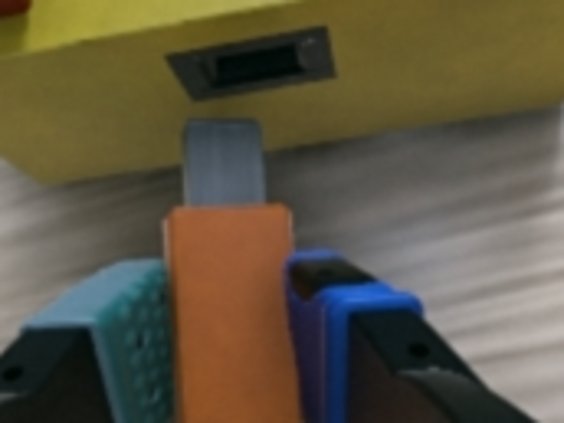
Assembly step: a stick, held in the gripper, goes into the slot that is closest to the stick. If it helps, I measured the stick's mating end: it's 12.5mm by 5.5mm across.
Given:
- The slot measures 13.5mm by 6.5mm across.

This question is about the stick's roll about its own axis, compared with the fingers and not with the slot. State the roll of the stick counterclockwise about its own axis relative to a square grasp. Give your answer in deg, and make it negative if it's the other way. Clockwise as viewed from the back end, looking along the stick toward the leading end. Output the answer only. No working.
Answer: -14
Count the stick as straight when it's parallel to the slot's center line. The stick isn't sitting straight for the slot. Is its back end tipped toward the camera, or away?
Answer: Away
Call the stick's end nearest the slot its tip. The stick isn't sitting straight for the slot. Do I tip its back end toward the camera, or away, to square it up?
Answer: Toward
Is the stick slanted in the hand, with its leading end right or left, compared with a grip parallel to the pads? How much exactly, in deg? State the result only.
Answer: 0 deg
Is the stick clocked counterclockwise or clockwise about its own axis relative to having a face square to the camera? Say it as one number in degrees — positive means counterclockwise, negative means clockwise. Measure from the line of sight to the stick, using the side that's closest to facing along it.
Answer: -10
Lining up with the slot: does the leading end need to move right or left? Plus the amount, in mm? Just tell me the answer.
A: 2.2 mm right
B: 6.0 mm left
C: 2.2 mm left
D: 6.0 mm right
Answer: D
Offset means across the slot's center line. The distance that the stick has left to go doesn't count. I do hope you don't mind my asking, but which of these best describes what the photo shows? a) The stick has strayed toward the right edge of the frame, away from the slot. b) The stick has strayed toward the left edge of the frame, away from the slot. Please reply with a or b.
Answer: b
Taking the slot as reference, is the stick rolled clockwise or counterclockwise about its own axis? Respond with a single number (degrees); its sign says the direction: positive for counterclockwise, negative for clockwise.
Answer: -23
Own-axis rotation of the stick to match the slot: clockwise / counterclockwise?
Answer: Counterclockwise
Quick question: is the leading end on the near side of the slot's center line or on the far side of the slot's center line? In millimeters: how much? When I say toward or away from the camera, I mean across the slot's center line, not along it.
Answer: 7.8 mm to the far side
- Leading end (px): [220, 121]
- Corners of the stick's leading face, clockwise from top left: [183, 117], [261, 117], [254, 125], [179, 125]
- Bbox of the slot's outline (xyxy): [200, 44, 305, 87]
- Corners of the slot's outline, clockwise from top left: [200, 62], [297, 44], [305, 71], [214, 87]
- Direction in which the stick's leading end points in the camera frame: [-0.06, -1.00, -0.05]
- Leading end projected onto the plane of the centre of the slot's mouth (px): [218, 95]
